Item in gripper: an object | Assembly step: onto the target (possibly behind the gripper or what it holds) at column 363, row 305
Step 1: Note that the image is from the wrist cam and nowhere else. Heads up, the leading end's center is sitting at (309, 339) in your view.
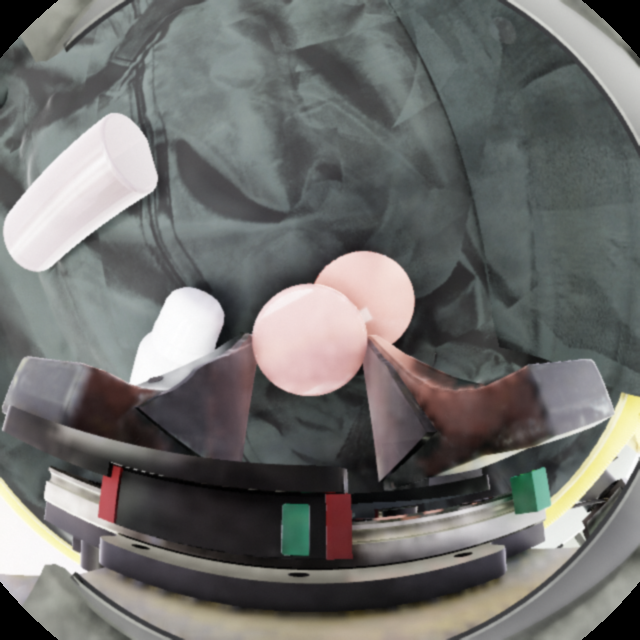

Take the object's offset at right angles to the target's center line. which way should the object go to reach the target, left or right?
right
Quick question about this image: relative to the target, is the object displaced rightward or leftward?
It's displaced leftward.
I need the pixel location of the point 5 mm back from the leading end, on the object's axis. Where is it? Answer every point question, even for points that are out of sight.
(309, 342)
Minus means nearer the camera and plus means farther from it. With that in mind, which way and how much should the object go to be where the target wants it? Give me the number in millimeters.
-7.3 mm
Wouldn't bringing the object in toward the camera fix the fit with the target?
Yes
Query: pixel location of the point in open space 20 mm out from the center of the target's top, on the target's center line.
(371, 317)
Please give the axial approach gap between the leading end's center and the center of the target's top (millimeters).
7.9
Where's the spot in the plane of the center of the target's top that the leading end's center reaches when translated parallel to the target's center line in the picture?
(309, 334)
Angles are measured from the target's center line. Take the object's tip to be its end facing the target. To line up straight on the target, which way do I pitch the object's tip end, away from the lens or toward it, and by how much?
Toward the lens, 6°
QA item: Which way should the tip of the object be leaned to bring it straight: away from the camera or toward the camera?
The tip should be leaned 6° toward the camera.
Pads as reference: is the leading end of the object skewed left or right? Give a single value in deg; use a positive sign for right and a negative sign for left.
-1
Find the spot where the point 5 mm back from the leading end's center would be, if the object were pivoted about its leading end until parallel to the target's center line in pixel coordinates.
(309, 343)
